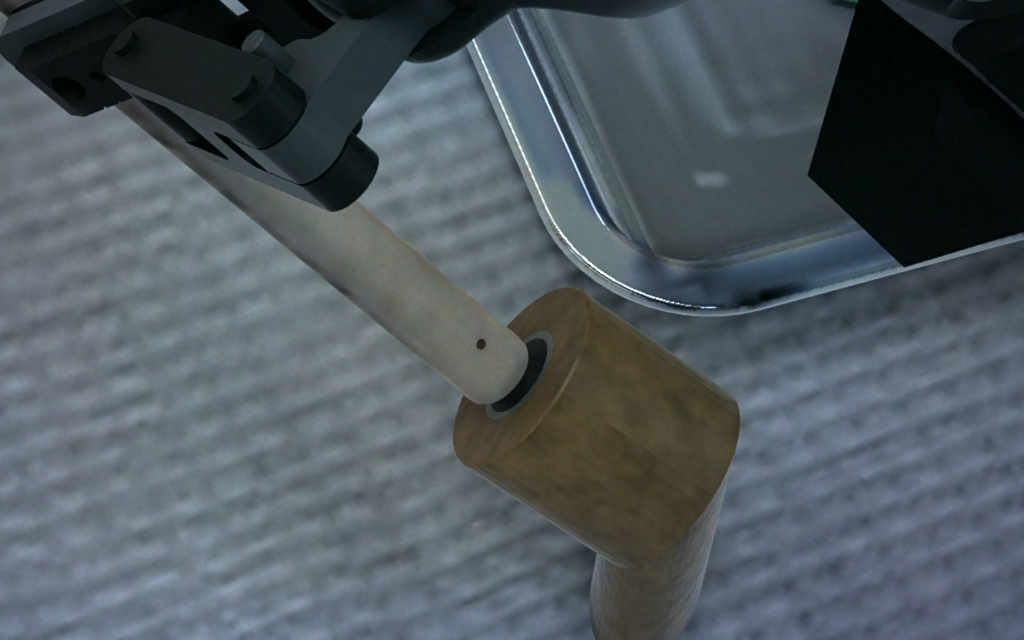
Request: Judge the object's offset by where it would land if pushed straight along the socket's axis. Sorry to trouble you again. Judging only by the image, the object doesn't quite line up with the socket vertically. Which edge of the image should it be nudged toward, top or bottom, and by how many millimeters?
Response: Top, 2 mm
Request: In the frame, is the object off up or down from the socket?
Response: down
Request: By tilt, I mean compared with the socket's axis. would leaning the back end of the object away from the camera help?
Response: yes
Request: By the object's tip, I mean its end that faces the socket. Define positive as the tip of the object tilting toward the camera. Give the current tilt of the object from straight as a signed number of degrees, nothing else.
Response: -7.0
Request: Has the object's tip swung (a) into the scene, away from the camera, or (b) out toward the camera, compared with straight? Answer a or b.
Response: a
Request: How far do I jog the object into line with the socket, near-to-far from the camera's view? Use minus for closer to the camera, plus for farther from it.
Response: +2 mm
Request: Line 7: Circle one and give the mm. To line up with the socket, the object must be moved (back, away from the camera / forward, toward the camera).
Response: Back, away from the camera, 2 mm
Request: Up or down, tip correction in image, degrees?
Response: Up 5.0°
